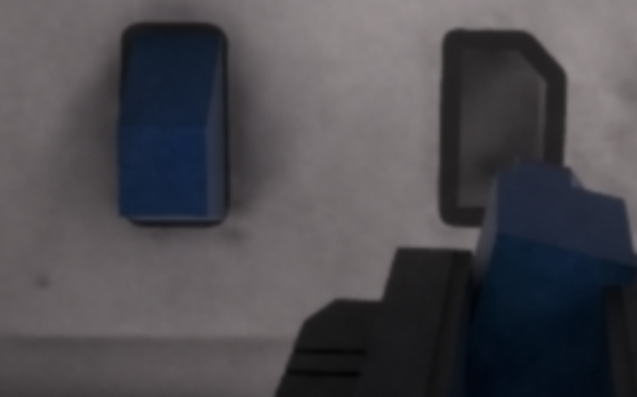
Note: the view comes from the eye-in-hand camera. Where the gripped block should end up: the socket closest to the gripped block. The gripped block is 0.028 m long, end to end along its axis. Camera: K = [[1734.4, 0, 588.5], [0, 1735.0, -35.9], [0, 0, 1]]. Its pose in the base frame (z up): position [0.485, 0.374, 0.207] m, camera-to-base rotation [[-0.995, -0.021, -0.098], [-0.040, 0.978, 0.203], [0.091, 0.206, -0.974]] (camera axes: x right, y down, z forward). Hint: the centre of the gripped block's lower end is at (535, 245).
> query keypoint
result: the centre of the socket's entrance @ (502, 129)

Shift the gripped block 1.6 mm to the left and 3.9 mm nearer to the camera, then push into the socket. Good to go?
Not yet. Swing the gripped block's tail end 3.7° to the right, pivoting on its leading end. Then make that move, and push it straight in.
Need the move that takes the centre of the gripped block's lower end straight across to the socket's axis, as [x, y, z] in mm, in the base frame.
[2.3, -3.5, 0.0]
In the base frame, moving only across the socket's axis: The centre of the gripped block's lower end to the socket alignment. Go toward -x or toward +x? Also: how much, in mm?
2.3 mm +x
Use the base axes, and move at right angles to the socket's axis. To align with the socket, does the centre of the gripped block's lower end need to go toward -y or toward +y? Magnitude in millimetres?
3.5 mm -y
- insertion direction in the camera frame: [-0.09, -0.21, 0.97]
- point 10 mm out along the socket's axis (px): (506, 157)
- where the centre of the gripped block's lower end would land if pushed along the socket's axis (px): (521, 159)
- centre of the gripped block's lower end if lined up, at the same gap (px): (514, 212)
